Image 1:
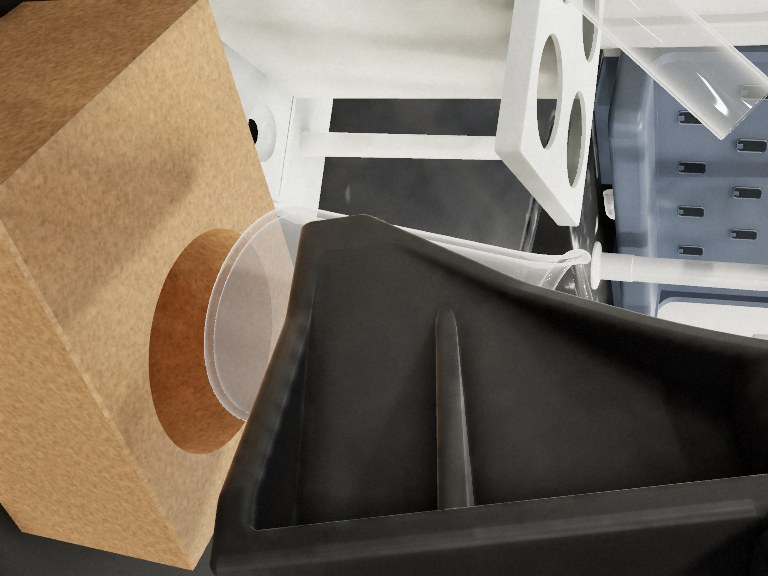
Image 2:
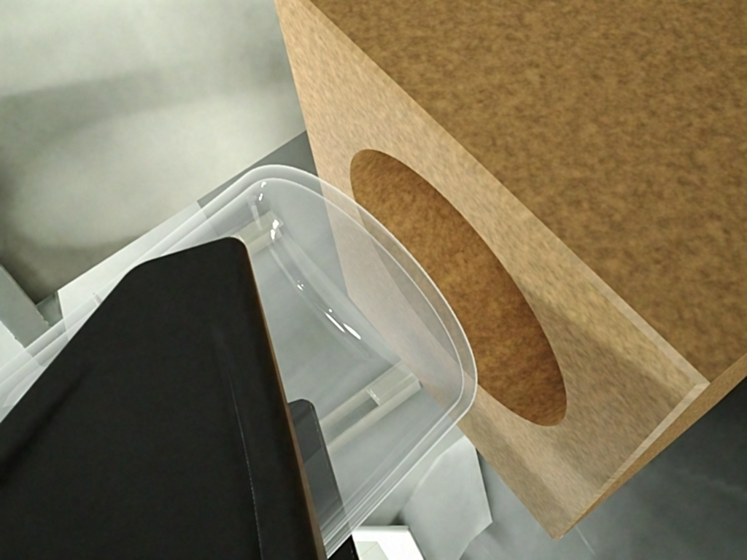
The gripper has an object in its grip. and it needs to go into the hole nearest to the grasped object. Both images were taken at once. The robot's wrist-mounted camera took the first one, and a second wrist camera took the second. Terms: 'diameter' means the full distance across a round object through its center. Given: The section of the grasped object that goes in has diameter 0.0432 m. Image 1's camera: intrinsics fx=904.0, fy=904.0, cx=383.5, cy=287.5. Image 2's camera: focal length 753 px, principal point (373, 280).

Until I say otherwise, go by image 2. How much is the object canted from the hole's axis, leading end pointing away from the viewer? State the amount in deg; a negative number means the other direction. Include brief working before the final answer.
If it were straight, the object would be seen about 78° from end-on
It's seen about 72° from end-on
Its rear end leans 78 - 72 = 6° toward the viewer, so its leading end points away from the viewer
Answer: +6
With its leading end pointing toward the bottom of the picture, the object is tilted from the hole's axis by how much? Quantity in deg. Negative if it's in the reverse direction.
-7
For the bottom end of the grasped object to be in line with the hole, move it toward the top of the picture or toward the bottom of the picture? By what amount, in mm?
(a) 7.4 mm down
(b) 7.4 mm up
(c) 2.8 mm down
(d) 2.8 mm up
a
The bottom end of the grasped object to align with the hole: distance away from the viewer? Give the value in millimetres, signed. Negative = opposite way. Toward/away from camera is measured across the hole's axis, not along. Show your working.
Image 2: leading end at (368, 281), hole at (448, 291)
Image 1: leading end at (266, 310), hole at (217, 341)
Let g be the gap along the axis, d the offset away from image 2's camera, and s the offset downward in image 2
s ≈ -7.4 mm
In image 2 it looks 8.0 mm out along the axis: 0.96 g + 0.28 d + 0.01 s = 8.0
In image 1 it looks -7.1 mm across the axis (down is positive): -0.9 d + 0.43 s = -7.1
Solving: g = 7.1 mm, d = 4.4 mm
Answer: -4.4
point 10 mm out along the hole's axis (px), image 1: (262, 346)
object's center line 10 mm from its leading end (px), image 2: (315, 330)
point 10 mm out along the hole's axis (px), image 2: (388, 335)
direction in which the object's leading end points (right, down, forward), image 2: [0.70, -0.64, 0.32]
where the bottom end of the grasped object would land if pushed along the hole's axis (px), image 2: (409, 253)
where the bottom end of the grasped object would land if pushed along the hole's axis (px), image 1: (234, 307)
